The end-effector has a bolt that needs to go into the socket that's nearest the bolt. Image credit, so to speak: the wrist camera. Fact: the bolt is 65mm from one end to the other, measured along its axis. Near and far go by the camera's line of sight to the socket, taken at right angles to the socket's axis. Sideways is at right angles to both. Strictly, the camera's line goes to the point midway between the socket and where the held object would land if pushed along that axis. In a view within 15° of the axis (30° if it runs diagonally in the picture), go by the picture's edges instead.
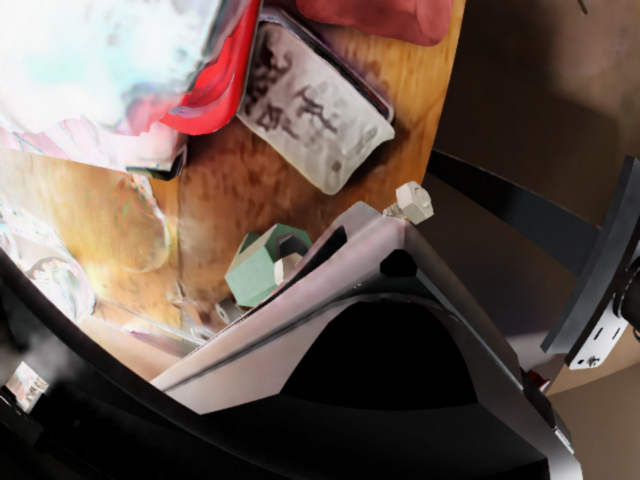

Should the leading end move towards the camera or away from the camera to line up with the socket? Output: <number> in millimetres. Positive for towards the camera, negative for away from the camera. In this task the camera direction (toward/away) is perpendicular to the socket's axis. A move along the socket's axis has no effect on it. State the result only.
-11.6
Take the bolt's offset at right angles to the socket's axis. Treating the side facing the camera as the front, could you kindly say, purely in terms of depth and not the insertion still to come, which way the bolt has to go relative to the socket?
Toward the back
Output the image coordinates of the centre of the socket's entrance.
[294, 253]
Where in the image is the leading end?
[289, 276]
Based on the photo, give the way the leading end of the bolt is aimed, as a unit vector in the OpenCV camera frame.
[-0.64, 0.42, 0.64]
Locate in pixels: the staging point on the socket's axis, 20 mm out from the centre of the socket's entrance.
[324, 233]
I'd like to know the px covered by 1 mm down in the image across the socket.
2.3
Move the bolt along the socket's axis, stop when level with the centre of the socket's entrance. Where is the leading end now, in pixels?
[286, 278]
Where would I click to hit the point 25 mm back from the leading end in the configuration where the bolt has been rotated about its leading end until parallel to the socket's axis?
[330, 252]
